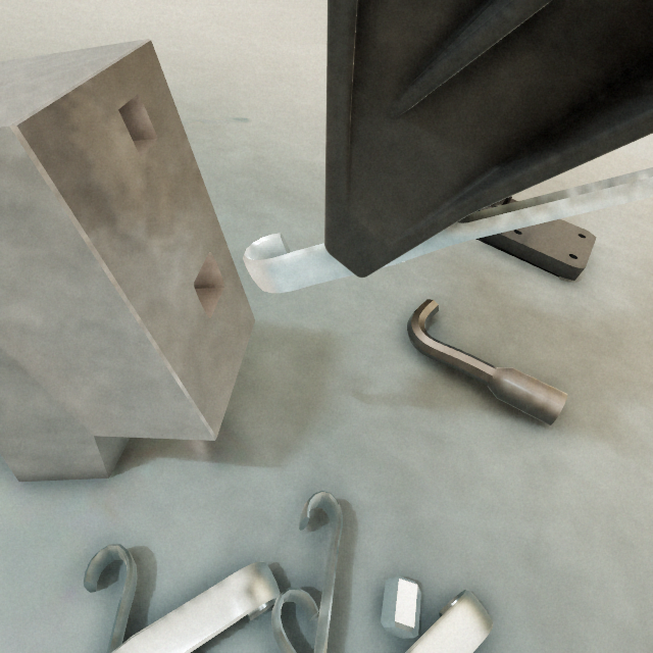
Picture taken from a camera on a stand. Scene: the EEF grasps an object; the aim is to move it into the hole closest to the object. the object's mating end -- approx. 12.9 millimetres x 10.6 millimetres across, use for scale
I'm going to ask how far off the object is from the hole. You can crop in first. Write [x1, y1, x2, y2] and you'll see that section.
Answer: [140, 180, 330, 370]
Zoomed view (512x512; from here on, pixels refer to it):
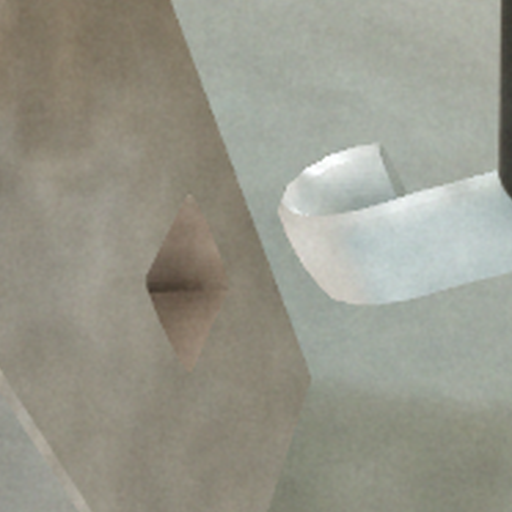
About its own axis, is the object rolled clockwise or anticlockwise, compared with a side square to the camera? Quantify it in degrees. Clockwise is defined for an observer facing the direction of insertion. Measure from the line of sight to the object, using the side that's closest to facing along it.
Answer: Anticlockwise, 32.7°
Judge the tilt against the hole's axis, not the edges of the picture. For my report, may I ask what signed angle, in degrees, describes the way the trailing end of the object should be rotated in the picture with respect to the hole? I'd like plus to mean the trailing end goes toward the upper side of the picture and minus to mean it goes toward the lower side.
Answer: -10.8°
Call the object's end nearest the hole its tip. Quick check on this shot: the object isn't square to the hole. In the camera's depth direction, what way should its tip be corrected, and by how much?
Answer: Toward the camera, 2.5°
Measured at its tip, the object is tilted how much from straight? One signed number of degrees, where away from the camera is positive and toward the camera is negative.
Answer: +2.5°
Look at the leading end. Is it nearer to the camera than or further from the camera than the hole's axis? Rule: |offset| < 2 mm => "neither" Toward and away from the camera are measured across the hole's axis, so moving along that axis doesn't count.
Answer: Nearer
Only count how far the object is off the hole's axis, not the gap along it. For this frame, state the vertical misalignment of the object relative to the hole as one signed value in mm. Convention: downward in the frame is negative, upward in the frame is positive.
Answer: +3.6 mm
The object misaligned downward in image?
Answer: No
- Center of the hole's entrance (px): (190, 283)
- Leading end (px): (298, 241)
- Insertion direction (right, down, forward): [-0.98, 0.01, 0.18]
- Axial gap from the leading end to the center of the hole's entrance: 0.0127 m
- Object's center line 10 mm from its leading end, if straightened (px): (400, 237)
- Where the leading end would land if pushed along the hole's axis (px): (174, 246)
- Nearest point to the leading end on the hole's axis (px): (311, 278)
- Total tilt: 11.1°
